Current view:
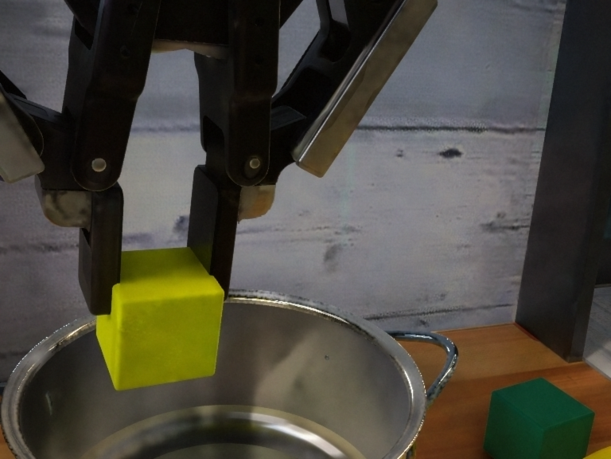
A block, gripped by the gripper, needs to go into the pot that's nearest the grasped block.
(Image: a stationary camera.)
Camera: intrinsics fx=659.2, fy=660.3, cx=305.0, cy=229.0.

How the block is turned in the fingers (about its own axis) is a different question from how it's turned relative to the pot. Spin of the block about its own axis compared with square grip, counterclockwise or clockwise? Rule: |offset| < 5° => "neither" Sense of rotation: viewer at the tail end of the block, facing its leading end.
neither

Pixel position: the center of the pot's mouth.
(221, 377)

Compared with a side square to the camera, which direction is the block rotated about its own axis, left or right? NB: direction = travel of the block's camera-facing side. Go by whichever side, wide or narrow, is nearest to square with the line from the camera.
Right

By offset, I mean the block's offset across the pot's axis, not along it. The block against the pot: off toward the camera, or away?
toward the camera

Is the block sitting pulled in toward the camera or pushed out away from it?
Pulled in toward the camera, 4.5 mm.

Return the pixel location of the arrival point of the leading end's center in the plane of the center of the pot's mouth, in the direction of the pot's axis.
(155, 388)

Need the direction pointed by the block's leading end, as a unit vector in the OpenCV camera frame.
[-0.16, 0.91, 0.39]

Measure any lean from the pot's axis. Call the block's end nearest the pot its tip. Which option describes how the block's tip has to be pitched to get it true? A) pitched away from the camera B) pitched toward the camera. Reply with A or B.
B

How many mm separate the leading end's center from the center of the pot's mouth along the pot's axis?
11.7 mm

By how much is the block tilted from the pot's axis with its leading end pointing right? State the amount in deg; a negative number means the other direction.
-5.4

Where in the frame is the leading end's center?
(154, 355)
